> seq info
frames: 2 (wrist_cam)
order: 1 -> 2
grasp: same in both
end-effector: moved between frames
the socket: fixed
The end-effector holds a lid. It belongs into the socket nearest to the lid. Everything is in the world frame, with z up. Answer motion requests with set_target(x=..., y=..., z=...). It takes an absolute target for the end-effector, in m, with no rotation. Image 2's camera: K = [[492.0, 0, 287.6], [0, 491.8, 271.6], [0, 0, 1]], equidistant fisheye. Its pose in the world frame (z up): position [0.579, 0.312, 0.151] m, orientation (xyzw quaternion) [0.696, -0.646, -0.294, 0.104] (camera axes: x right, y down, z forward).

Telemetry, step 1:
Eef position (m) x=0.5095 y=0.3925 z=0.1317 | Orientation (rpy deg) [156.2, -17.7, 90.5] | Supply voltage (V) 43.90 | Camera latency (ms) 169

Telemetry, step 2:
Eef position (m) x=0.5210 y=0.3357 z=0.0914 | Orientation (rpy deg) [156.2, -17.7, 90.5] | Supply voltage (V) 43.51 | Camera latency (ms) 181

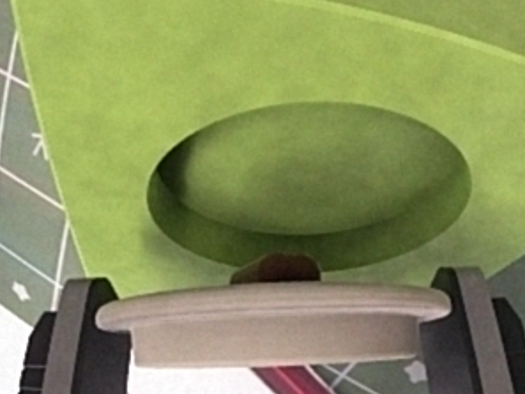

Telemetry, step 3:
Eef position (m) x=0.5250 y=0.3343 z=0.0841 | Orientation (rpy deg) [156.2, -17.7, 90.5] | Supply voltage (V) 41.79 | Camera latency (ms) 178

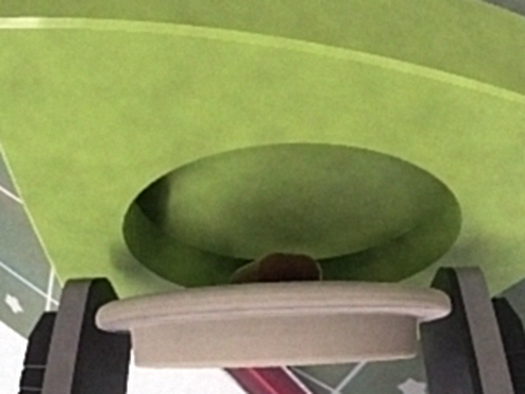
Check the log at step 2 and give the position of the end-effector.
x=0.5210 y=0.3357 z=0.0914

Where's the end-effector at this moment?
x=0.5250 y=0.3343 z=0.0841

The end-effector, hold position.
set_target(x=0.5250, y=0.3343, z=0.0841)
